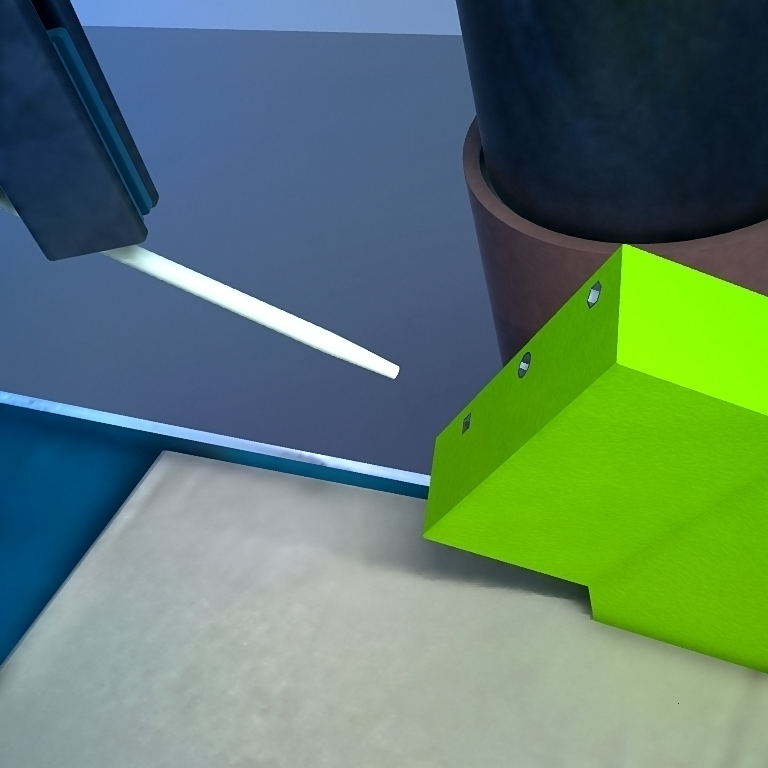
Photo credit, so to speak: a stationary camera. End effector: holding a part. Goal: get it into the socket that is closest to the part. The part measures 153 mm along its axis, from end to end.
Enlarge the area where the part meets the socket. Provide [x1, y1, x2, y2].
[290, 260, 590, 560]
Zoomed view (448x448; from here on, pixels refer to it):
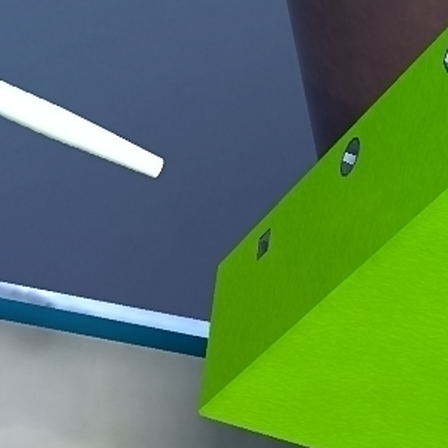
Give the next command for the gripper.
Tilt the part's tail end 6° toward the bottom of the picture and 4° to the far side, pivoting on its leading end. Shift the part 11.1 mm toward the top of the picture and 2.9 mm to the near side. Then push it straight in.
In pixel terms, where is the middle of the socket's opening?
(350, 157)
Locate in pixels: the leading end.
(160, 169)
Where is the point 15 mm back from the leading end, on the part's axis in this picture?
(75, 131)
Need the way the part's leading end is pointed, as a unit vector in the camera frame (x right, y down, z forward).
[0.87, 0.38, 0.30]
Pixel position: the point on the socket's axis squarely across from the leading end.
(187, 102)
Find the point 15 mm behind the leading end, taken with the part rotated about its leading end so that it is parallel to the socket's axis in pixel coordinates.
(70, 139)
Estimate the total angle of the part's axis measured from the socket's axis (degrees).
7
